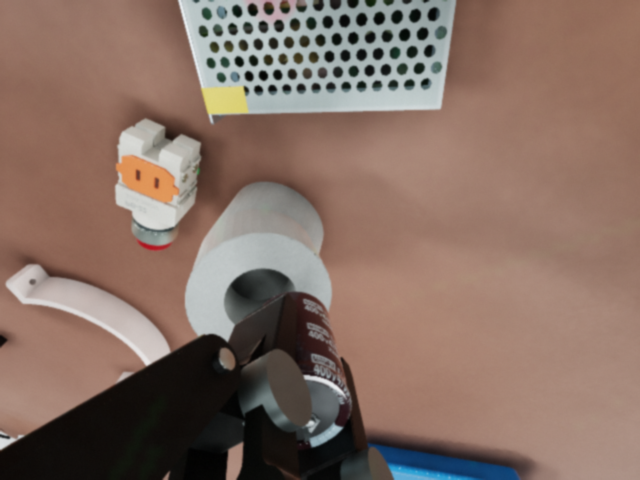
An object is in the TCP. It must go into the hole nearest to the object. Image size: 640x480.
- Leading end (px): (292, 322)
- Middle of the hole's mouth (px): (261, 301)
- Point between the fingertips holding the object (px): (296, 344)
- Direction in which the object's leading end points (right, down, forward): [-0.12, -0.35, 0.93]
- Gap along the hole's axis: 16.9 mm
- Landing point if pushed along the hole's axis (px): (288, 302)

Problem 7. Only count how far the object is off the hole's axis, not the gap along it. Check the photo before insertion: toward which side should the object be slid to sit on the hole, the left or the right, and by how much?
The left, 12.1 mm

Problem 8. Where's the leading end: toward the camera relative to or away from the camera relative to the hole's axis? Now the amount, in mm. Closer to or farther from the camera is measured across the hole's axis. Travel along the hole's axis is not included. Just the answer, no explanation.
Away, 3.0 mm

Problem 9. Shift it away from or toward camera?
Toward

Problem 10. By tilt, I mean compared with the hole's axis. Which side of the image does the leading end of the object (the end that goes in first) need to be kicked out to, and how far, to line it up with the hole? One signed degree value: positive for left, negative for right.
5°

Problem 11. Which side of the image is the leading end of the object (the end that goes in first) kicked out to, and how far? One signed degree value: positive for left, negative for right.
-5°
